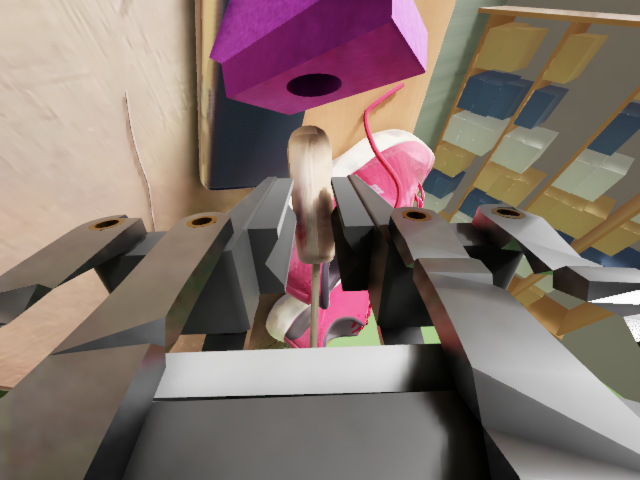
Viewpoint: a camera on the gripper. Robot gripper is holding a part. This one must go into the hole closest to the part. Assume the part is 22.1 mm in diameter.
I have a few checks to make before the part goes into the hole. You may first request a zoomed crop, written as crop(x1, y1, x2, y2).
crop(180, 0, 440, 260)
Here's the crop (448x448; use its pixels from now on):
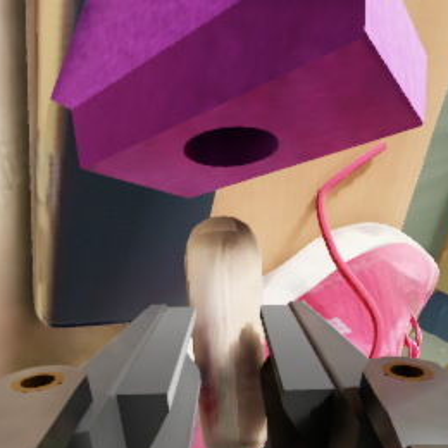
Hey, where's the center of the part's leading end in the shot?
[220, 220]
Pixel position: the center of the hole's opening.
[231, 149]
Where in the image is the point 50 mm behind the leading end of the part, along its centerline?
[231, 392]
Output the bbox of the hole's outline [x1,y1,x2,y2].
[183, 126, 278, 166]
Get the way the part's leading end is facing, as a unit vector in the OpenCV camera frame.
[-0.06, -0.99, -0.13]
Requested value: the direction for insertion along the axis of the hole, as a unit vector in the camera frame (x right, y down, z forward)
[-0.07, -0.96, -0.25]
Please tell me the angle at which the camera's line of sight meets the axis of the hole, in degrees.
70°
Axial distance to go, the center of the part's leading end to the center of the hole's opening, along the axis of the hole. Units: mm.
20 mm
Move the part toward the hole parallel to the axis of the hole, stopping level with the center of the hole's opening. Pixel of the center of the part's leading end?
[214, 142]
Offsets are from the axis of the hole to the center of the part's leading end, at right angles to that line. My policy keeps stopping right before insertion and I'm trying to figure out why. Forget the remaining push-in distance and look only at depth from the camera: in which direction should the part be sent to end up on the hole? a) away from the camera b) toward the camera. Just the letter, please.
a
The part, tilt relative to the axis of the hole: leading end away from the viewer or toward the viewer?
away
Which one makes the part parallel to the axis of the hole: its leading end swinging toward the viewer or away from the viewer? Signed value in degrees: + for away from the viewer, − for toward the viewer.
-7
